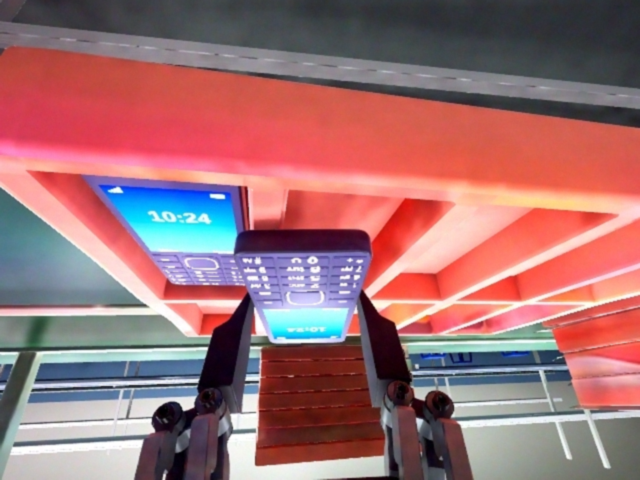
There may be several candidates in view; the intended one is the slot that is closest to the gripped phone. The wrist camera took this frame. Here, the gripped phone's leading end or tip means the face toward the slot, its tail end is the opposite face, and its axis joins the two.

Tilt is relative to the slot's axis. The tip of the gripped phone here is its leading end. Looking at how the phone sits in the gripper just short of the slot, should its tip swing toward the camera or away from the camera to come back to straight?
Its tip should swing 7° toward the camera.
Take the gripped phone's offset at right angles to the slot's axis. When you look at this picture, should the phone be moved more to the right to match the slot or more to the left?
right
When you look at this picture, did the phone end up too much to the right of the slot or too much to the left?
left
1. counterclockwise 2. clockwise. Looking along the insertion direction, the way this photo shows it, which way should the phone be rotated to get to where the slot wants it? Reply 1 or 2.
2
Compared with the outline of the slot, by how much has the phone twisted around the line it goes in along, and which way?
Anticlockwise, 9°.
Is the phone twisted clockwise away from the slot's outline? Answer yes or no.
No
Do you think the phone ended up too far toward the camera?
No
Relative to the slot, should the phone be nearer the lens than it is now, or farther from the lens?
Nearer
